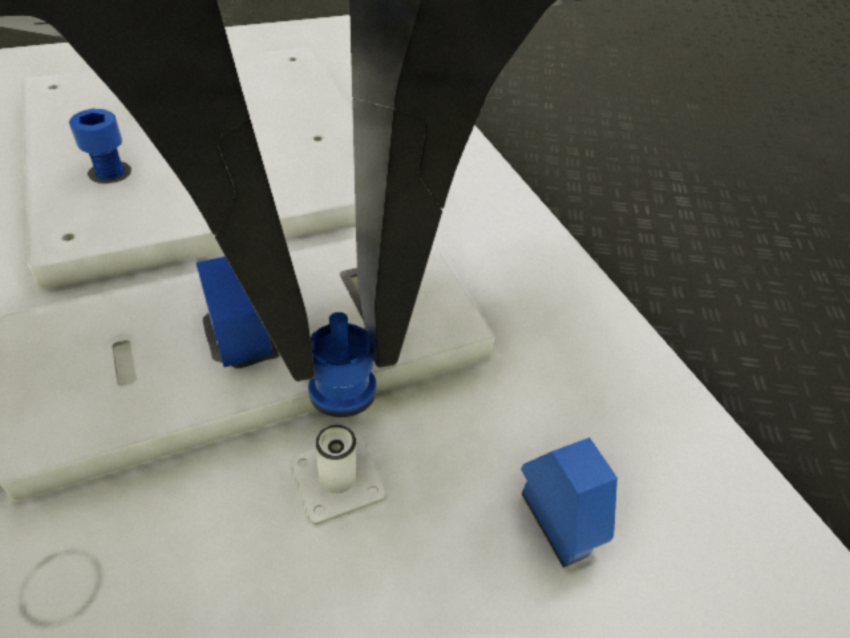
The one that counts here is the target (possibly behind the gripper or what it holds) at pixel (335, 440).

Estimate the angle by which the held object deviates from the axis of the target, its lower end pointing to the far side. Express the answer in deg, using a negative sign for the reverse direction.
-6
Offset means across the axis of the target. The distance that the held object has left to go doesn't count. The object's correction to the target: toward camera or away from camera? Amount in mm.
Toward camera, 11 mm.
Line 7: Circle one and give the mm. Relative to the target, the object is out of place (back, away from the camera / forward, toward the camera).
Back, away from the camera, 11 mm
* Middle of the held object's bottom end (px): [343, 393]
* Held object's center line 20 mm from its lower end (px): [338, 325]
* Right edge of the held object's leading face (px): [376, 390]
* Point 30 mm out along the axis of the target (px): [331, 348]
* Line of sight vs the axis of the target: 32 deg
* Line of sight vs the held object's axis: 42 deg
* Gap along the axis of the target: 2 mm
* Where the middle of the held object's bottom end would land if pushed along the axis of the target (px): [343, 397]
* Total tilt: 6 deg
